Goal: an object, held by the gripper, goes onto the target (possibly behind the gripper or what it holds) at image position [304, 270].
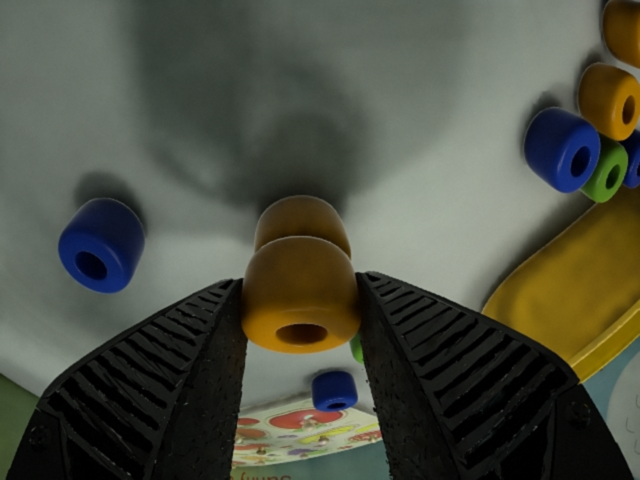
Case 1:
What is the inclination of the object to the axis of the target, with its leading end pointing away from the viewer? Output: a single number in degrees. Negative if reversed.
-8
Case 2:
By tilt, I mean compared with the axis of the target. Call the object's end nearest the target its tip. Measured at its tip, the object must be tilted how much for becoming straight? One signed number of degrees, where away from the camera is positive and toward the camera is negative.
+8°
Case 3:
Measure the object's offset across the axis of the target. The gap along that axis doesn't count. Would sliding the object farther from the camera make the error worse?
No
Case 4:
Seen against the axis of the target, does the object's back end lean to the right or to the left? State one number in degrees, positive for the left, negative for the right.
4
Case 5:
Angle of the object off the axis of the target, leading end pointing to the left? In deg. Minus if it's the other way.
-4
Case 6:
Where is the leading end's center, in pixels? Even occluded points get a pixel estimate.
(299, 268)
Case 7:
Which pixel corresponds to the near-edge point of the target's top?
(300, 232)
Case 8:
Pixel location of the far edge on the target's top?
(307, 300)
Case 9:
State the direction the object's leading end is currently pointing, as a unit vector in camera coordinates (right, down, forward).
[-0.07, -0.73, 0.68]
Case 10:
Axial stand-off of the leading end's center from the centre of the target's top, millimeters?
2 mm
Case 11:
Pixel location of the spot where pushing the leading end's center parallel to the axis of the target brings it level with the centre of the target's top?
(298, 262)
